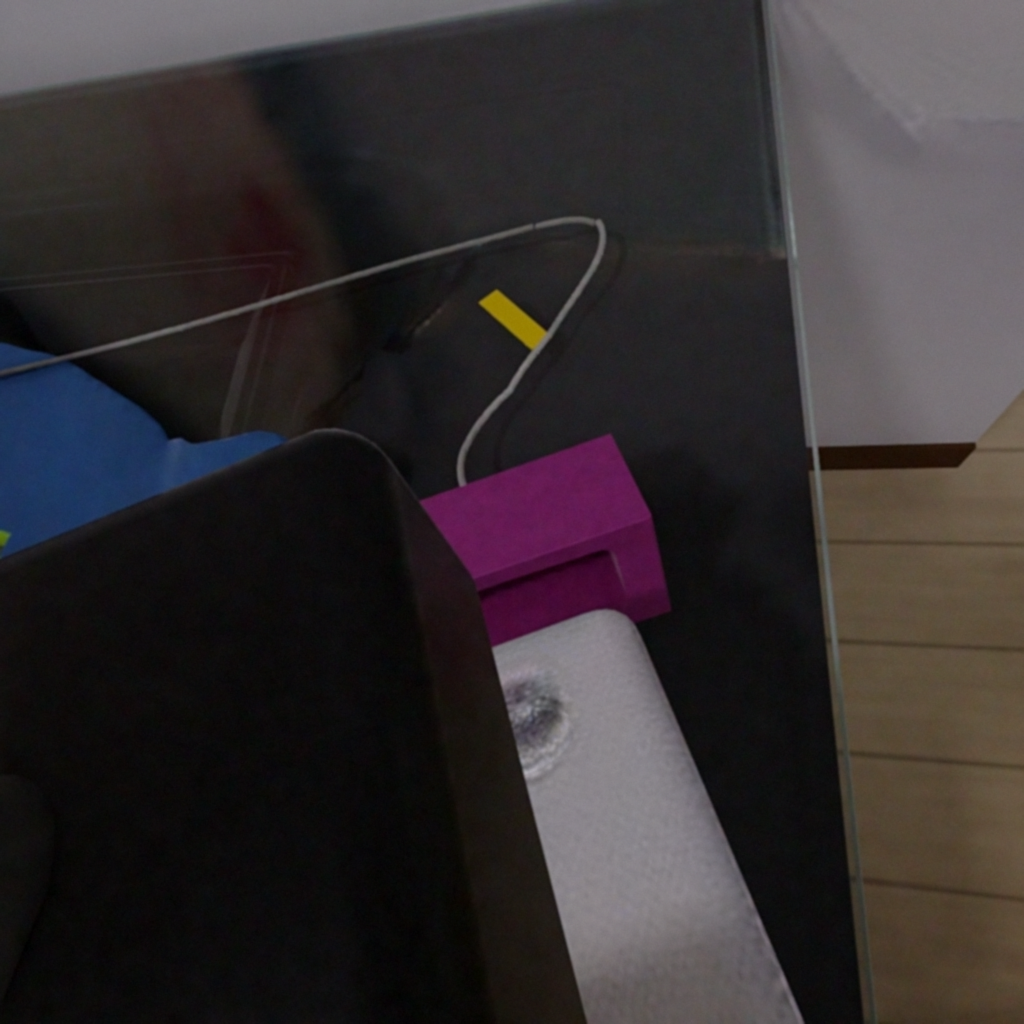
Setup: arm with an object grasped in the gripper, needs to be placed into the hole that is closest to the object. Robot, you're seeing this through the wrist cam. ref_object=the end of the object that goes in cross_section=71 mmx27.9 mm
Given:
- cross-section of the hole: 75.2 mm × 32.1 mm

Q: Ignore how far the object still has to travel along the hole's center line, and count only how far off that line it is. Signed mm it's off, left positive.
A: 3.3 mm
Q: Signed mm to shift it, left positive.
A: -3.3 mm
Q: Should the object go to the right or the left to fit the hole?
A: It should go to the right.
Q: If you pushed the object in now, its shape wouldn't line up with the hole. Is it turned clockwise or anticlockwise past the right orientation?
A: It's turned anticlockwise past it.
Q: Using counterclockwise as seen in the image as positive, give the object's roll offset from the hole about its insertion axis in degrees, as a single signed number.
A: 2
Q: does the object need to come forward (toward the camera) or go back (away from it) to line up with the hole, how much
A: back, 15.7 mm
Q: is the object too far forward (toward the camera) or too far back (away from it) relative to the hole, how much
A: too far forward, 15.7 mm
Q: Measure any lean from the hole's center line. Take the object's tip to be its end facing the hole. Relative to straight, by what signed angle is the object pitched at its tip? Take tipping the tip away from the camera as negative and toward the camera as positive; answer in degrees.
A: -4°
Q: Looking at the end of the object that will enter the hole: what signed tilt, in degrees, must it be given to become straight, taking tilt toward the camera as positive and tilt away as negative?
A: 4°
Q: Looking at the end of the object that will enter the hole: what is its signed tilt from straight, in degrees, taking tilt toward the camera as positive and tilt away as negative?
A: -4°
